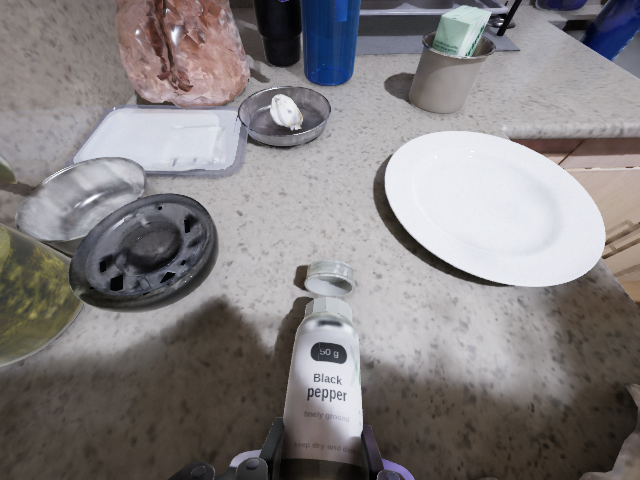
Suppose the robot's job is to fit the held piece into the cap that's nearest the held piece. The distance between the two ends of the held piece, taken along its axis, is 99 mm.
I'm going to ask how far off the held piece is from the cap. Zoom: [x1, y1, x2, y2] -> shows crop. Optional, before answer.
[130, 150, 460, 480]
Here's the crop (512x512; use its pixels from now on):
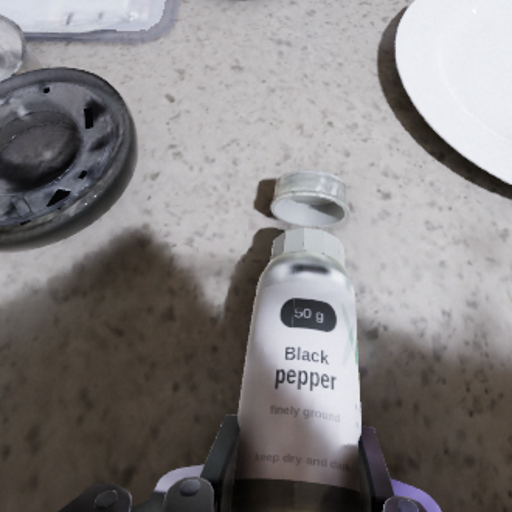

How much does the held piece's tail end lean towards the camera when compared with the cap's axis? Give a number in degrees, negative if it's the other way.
13.3

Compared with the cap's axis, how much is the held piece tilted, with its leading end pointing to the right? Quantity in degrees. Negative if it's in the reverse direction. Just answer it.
-0.6

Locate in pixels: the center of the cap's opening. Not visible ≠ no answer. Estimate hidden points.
(309, 211)

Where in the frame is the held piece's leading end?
(307, 249)

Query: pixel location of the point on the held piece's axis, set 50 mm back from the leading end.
(302, 357)

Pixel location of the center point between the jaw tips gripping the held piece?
(299, 447)

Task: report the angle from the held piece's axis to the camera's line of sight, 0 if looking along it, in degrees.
57.5 deg

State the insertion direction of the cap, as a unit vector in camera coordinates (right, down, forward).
[0.08, -0.81, 0.58]

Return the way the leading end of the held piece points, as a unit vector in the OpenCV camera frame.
[0.07, -0.65, 0.76]

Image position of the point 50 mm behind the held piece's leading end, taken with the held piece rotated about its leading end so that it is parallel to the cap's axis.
(300, 364)

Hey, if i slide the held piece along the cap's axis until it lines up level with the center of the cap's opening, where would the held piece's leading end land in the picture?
(310, 211)
